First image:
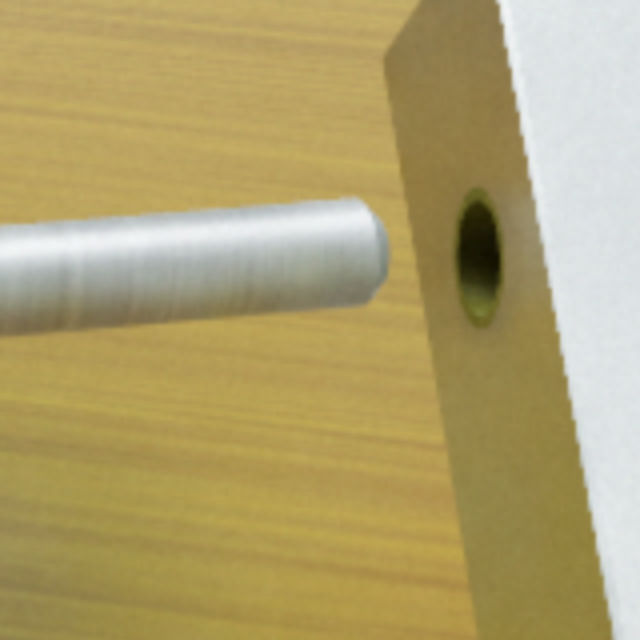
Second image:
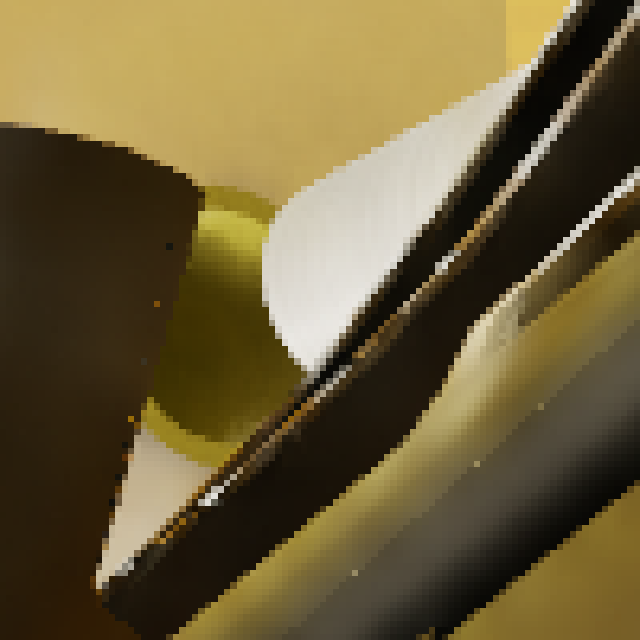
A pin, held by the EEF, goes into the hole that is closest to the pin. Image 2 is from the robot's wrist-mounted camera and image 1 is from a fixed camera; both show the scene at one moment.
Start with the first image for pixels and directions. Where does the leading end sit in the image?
(376, 250)
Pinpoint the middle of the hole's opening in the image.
(478, 258)
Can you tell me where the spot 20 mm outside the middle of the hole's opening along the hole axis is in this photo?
(218, 268)
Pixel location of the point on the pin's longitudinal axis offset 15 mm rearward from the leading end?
(183, 267)
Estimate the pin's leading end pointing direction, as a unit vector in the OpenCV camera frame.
[0.97, -0.09, 0.22]
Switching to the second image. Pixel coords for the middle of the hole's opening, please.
(224, 326)
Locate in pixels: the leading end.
(339, 299)
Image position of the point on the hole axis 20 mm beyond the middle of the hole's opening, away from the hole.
(548, 200)
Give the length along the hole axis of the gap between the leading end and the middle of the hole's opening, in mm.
8
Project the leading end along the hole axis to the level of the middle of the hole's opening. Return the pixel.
(217, 346)
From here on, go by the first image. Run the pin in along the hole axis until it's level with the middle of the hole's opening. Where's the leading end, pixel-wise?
(478, 247)
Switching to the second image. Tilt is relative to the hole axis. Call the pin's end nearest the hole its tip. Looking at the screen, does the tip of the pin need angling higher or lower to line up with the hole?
Higher
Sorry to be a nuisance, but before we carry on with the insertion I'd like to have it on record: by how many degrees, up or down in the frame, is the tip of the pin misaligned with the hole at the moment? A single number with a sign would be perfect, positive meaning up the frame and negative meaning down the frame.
-4°
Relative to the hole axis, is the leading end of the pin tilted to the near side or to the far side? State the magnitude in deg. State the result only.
1° to the far side
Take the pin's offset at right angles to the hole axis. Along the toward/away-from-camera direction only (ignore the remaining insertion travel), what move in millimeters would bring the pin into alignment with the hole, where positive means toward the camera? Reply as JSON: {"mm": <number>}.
{"mm": -1}
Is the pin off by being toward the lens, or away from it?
Toward the lens, 1 mm.
